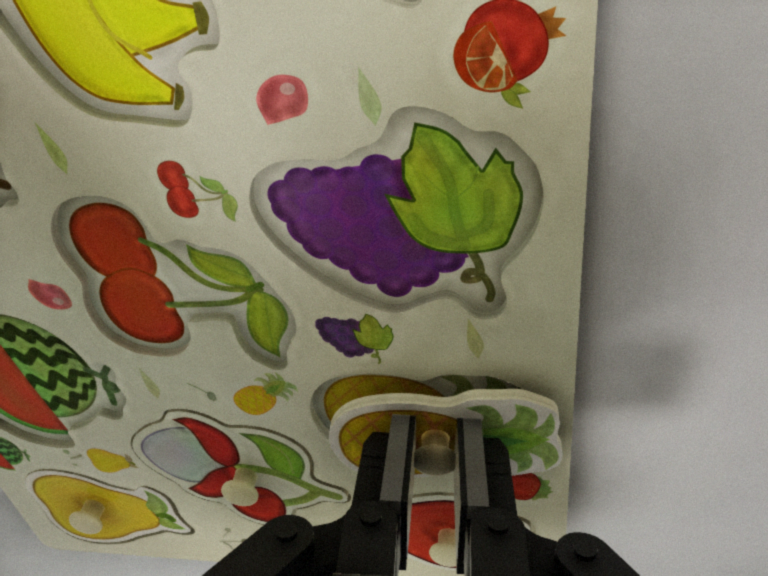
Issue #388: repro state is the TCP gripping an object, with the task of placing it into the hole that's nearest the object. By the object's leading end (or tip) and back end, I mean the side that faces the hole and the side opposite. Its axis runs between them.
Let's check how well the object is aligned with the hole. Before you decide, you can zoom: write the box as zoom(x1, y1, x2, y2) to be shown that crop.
zoom(260, 136, 700, 576)
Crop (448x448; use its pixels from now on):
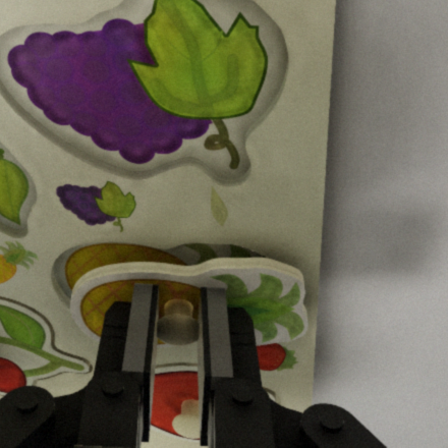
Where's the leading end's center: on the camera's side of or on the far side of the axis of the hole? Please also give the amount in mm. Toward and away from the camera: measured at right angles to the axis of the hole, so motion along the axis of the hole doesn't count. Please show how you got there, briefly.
Leading end at (187, 302), hole at (163, 286)
Gap along the axis ≈ 7.3 mm
Pushed straight in, it lands at (189, 283)
Its miss has a component of 6.9 px towards the camera
Scale that way ≈ 2.17 px/mm
Offset = 6.9 / 2.17 = 3.2 mm
Answer: camera's side, 3.2 mm
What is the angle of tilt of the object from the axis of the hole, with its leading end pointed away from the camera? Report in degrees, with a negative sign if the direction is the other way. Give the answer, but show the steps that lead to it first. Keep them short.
If it were straight, the object would be seen about 52° from end-on
It's seen about 54° from end-on
Its back end leans 54 - 52 = 2° away from the camera, so its leading end points towards the camera
Answer: -2
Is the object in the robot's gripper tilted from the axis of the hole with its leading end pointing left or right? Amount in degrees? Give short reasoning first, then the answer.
Leading end at (187, 302)
10 mm back along its center line: (186, 332)
If it were straight, that would be at (183, 331)
The difference has a component of 2.6 px right
At about 3.61 px/mm, that's 2.6 / 3.61 = 0.7 mm
Its back end leans asin(0.7 / 10) = 4° that way, so its leading end points left
Answer: left, 4°
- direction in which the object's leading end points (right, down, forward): [0.08, -0.67, 0.74]
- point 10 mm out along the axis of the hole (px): (159, 313)
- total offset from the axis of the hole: 8.2 mm
